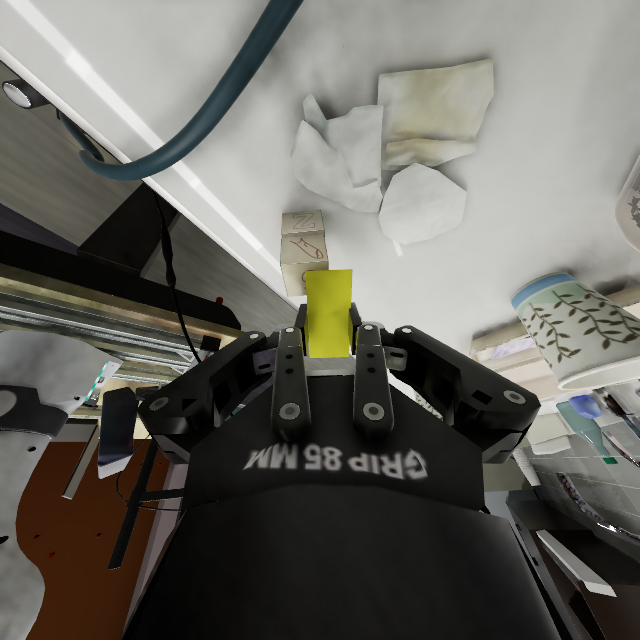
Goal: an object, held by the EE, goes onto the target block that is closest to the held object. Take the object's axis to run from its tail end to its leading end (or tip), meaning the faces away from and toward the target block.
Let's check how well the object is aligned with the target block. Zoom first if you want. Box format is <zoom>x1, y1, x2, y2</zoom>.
<zoom>240, 210, 400, 370</zoom>
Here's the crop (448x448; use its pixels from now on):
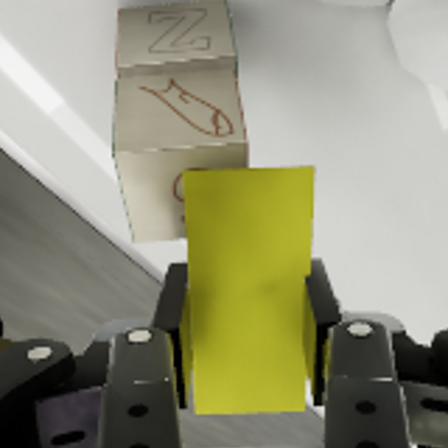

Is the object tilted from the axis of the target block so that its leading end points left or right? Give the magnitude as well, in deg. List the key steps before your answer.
Leading end at (248, 266)
20 mm back along its center line: (251, 323)
If it were straight, that would be at (257, 328)
The difference has a component of 5.4 px left
At about 4.16 px/mm, that's 5.4 / 4.16 = 1.3 mm
Its tail end leans asin(1.3 / 20) = 4° that way, so its leading end points right
=> Right, 4 degrees

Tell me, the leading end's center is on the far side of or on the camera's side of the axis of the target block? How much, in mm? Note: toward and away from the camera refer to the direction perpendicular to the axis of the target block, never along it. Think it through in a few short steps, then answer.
Leading end at (248, 266), target block at (186, 197)
Gap along the axis ≈ 6.9 mm
Pushed straight on, it lands at (245, 246)
Its miss has a component of 55.4 px away from the camera
Scale that way ≈ 2.77 px/mm
Offset = 55.4 / 2.77 = 20.0 mm
=> Far side, 20.0 mm

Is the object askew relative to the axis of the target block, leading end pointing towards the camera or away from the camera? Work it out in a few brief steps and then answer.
Leading end at (248, 266)
20 mm back along its center line: (251, 323)
If it were straight, that would be at (257, 328)
The difference has a component of 5.2 px towards the camera
At about 2.35 px/mm, that's 5.2 / 2.35 = 2.2 mm
Its tail end leans asin(2.2 / 20) = 6° that way, so its leading end points away from the camera
=> Away

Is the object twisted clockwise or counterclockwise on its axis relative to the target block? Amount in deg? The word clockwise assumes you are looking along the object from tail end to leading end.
Clockwise, 1 degree
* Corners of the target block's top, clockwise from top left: (110, 153), (249, 141), (250, 234), (132, 245)
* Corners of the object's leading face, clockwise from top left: (181, 169), (315, 165), (297, 338), (197, 341)
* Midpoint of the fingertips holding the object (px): (248, 294)
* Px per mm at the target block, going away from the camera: 3.1
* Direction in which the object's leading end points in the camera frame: [-0.01, -0.74, 0.68]
